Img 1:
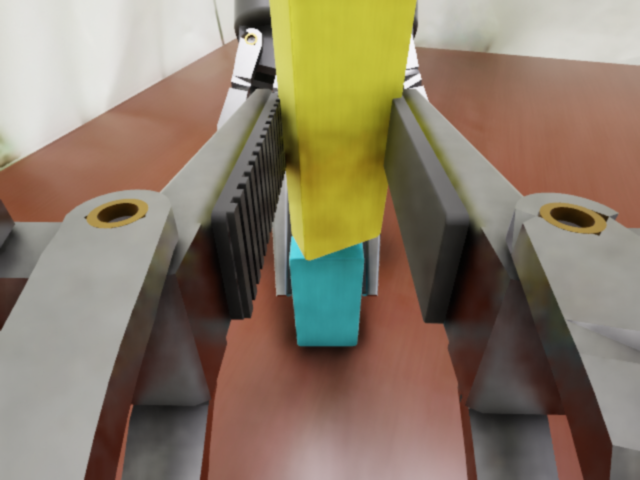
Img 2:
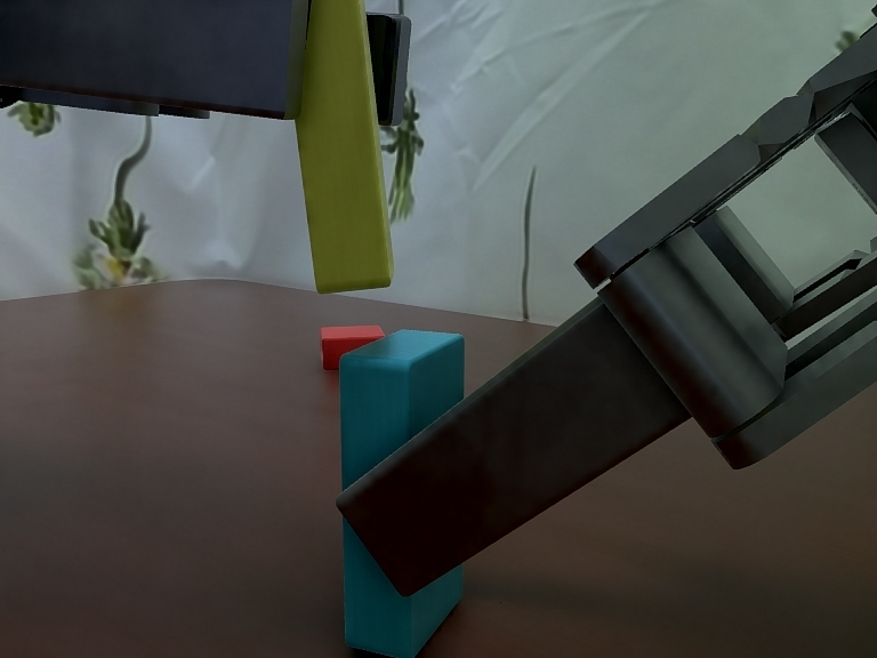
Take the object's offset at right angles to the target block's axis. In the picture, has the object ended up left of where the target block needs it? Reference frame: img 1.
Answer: No
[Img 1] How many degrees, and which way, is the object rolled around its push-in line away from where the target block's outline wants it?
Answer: 24° counterclockwise.
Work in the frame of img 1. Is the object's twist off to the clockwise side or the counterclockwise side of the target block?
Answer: counterclockwise
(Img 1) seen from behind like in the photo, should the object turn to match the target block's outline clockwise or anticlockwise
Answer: clockwise
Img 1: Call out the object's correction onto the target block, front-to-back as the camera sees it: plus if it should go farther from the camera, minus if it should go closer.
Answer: +7.9 mm
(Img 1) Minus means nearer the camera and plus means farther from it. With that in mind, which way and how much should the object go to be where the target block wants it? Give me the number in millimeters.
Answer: +7.9 mm
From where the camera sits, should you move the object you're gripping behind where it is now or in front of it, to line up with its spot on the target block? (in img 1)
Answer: Behind
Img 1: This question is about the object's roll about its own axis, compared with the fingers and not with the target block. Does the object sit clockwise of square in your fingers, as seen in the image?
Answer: No
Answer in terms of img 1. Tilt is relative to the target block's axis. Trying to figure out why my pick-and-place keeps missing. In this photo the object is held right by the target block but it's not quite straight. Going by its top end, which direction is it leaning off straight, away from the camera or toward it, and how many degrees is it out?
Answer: Toward the camera, 6°
